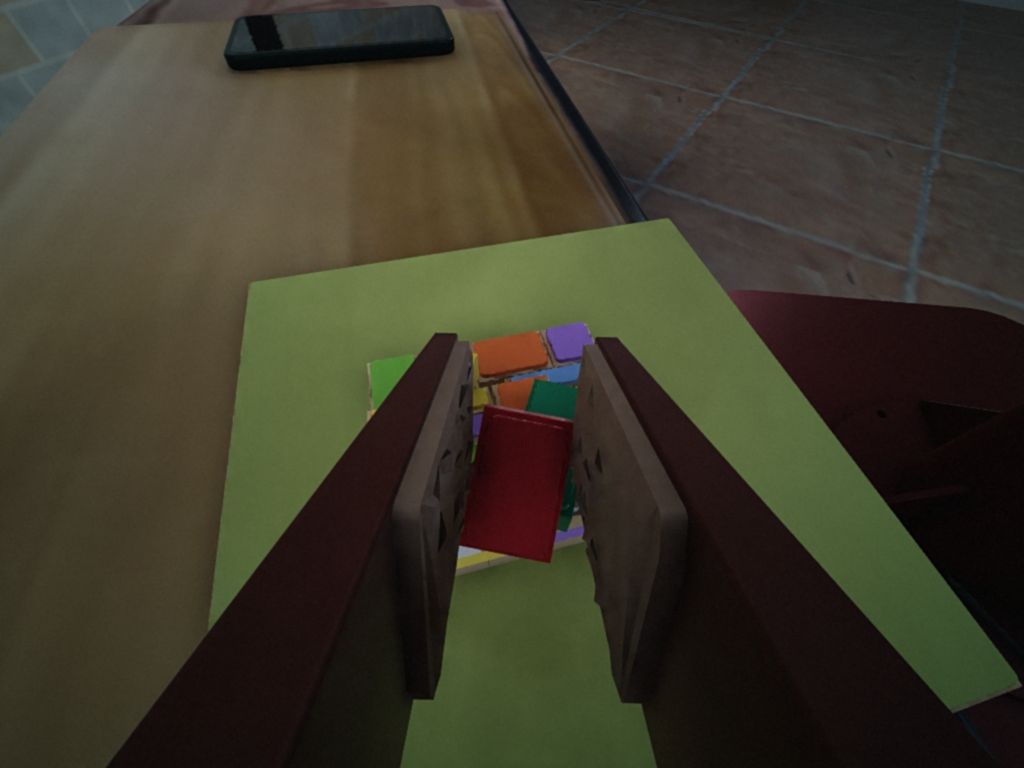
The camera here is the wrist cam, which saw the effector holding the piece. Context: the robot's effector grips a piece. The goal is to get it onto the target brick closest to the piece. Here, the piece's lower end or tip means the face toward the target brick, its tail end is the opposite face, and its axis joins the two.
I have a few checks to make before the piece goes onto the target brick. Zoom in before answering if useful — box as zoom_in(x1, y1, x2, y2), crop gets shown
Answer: zoom_in(310, 348, 730, 768)
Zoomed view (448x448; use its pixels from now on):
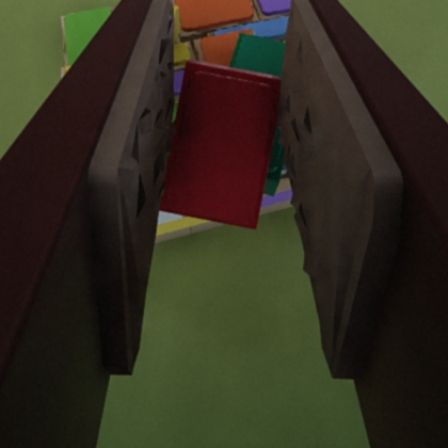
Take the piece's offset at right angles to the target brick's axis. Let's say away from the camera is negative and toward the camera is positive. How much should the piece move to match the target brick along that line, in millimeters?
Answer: -13.2 mm
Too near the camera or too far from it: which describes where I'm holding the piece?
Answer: Too near the camera.
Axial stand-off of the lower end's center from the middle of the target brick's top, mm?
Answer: 8.5 mm
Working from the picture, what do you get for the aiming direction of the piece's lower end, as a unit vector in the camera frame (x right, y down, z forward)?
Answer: [0.00, 0.01, 1.00]
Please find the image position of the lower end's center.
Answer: (220, 133)
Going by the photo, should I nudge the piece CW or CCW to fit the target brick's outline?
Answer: Nudge it 5° CW.
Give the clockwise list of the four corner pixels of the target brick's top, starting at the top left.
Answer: (243, 31), (303, 45), (276, 172), (206, 152)
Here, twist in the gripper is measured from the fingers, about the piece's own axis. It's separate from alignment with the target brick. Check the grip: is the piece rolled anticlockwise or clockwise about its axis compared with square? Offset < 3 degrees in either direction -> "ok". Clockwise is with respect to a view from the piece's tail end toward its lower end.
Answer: Clockwise
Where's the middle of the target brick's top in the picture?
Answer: (258, 95)
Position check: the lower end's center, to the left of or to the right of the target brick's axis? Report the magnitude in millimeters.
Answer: Left, 6.2 mm
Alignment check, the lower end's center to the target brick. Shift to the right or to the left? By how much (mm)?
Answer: Right, 6.2 mm
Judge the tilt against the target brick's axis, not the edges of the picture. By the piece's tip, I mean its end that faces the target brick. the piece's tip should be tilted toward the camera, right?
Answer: yes
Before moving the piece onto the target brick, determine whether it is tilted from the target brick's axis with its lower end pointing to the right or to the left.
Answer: Left
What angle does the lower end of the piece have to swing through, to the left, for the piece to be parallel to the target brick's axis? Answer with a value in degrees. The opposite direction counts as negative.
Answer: -4
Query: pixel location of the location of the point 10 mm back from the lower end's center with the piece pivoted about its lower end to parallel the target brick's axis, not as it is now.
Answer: (222, 108)
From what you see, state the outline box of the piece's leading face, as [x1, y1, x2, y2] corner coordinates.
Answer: [164, 59, 277, 208]
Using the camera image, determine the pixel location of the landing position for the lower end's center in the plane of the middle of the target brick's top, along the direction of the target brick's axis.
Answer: (219, 151)
